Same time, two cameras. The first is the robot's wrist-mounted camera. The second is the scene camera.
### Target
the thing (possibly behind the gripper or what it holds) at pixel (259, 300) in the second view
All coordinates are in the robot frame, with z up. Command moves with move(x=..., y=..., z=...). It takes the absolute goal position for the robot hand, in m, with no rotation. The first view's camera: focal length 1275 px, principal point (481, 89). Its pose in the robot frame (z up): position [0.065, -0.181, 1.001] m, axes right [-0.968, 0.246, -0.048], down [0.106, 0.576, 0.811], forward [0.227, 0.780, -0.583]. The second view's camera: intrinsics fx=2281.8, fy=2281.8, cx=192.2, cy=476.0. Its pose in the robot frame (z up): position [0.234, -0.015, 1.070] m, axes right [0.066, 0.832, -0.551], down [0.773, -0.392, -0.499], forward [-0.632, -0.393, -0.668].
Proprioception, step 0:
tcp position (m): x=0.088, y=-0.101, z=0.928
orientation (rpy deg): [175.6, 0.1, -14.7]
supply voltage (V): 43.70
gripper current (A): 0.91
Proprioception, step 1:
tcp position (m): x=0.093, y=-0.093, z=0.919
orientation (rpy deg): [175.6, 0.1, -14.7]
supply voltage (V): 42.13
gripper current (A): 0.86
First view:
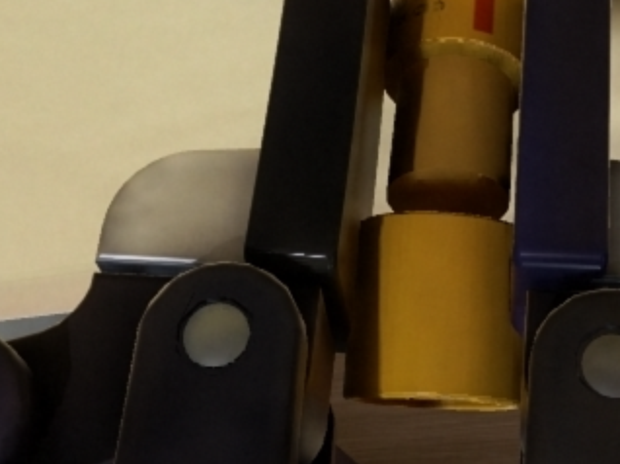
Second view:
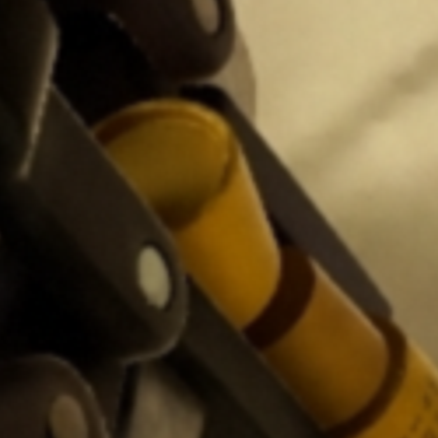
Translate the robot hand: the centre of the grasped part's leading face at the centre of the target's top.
move(x=0.094, y=-0.090, z=0.914)
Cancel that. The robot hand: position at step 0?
x=0.088, y=-0.101, z=0.928
